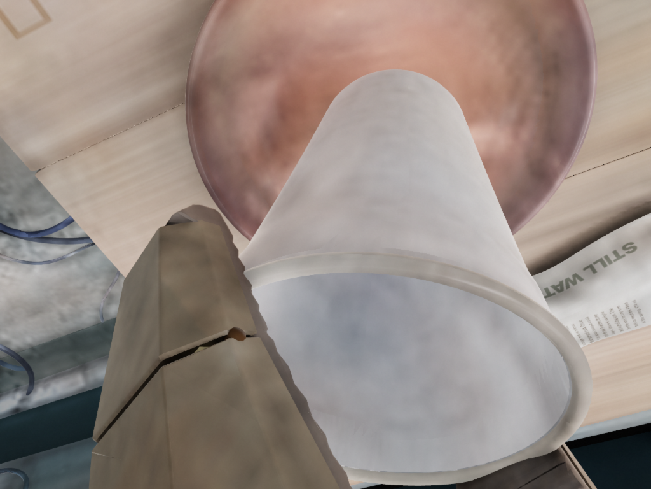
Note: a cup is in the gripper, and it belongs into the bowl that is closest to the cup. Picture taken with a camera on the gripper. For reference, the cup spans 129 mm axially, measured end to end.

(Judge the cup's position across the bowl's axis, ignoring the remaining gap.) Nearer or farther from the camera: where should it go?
farther

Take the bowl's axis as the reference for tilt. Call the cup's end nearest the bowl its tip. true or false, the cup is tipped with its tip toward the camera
true

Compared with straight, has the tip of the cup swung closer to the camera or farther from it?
closer

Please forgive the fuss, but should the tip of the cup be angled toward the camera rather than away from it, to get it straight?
No

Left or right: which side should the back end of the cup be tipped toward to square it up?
Right

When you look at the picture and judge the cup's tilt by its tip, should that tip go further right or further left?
The tip should go further left.

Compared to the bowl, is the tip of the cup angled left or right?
Right.
